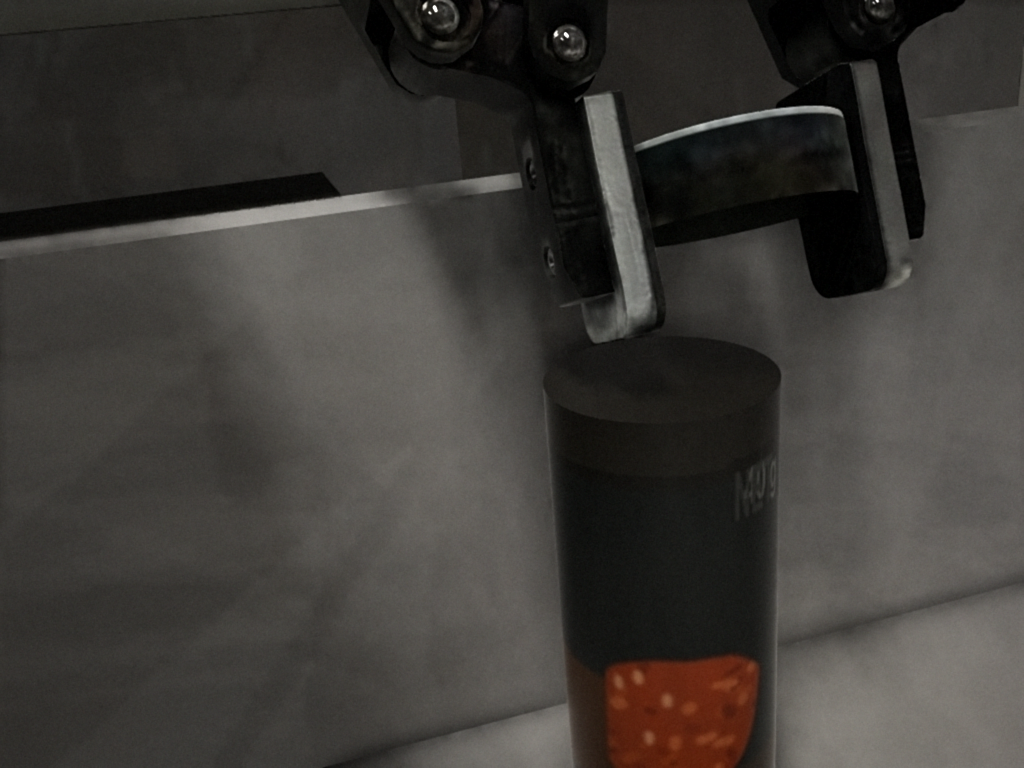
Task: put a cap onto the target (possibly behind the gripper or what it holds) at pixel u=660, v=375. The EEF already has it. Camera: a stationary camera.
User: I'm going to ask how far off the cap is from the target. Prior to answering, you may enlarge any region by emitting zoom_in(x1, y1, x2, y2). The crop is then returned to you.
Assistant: zoom_in(434, 0, 1024, 590)
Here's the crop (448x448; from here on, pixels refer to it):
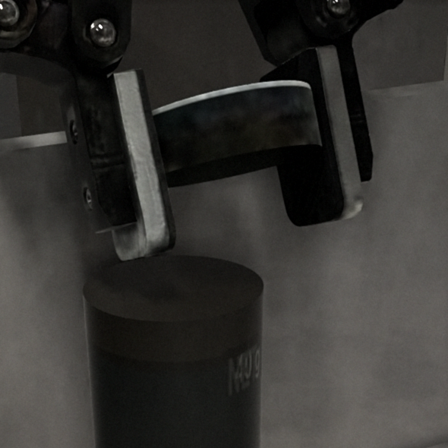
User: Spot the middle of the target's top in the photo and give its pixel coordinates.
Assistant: (171, 284)
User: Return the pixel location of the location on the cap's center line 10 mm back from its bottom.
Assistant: (217, 123)
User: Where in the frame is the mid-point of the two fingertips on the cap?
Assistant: (238, 245)
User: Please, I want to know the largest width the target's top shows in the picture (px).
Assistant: 181 px
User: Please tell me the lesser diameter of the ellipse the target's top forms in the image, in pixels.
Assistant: 66 px
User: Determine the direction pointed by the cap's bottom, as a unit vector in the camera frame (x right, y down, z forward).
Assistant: [0.19, 0.98, 0.00]
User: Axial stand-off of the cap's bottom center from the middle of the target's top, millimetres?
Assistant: 24.2 mm
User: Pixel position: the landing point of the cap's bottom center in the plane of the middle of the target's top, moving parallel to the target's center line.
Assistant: (226, 272)
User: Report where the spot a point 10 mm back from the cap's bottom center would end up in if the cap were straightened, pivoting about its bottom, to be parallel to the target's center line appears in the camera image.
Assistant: (226, 122)
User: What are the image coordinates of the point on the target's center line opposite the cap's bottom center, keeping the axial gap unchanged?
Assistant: (168, 178)
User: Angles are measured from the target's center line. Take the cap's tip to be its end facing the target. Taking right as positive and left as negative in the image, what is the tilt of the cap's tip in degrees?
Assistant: 10°
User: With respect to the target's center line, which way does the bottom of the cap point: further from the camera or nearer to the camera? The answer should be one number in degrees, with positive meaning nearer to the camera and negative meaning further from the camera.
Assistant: 20
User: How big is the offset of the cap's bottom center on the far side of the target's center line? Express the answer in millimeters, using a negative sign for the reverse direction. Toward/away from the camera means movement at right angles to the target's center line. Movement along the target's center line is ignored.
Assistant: 7.1
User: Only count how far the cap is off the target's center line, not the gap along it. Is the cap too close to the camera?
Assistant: No.
